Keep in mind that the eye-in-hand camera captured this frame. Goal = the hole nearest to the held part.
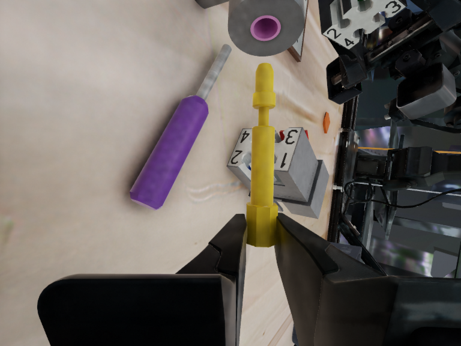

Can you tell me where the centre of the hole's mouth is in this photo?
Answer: [265, 28]
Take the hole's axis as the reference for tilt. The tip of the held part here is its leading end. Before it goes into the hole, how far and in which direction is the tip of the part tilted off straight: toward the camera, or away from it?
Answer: 20° toward the camera
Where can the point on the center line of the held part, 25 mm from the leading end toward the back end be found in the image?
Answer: [263, 125]
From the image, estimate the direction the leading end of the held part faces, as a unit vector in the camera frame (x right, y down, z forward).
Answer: [0.01, -1.00, -0.05]
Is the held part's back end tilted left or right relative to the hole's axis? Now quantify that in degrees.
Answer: Left, 1°
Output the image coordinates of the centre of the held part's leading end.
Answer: [264, 64]
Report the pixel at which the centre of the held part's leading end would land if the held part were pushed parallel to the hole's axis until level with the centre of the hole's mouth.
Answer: [264, 25]
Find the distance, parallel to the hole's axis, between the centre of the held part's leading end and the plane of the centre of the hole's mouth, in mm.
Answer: 20.6 mm
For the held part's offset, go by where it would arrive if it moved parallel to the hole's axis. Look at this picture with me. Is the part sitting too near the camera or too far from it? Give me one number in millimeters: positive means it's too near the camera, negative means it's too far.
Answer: +1.7 mm
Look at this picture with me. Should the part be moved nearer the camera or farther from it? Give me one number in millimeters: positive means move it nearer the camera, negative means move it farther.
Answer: -1.7 mm
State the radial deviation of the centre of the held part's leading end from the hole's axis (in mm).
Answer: 1.7 mm
